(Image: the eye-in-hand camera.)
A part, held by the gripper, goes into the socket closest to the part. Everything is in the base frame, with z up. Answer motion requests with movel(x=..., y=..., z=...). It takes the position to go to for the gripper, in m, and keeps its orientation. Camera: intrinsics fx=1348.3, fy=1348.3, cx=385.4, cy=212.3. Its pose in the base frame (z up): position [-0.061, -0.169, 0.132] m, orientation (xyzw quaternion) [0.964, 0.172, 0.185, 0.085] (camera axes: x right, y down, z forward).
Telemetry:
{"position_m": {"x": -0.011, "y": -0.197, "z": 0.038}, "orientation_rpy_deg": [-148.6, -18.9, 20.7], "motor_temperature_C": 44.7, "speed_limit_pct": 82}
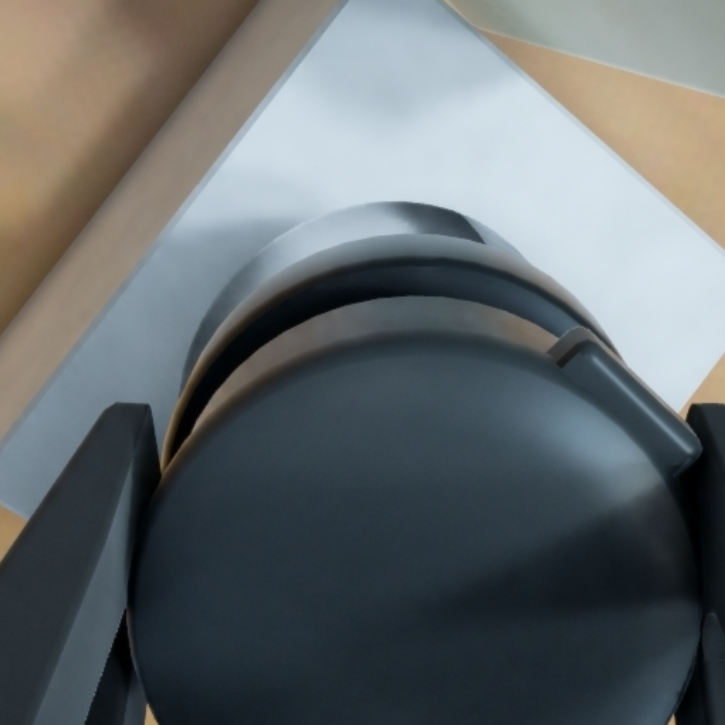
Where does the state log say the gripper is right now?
{"x": -0.011, "y": -0.197, "z": 0.038}
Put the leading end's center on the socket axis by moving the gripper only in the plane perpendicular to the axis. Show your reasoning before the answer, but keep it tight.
Now at {"x": -0.011, "y": -0.197, "z": 0.038}
Move by {"x": 0.005, "y": -0.001, "z": 0.000}
x: -0.011 + 0.005 = -0.006
y: -0.197 - 0.001 = -0.198
z: 0.038 + 0.000 = 0.038
=> movel(x=-0.006, y=-0.198, z=0.038)
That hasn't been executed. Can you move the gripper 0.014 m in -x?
movel(x=-0.025, y=-0.197, z=0.038)
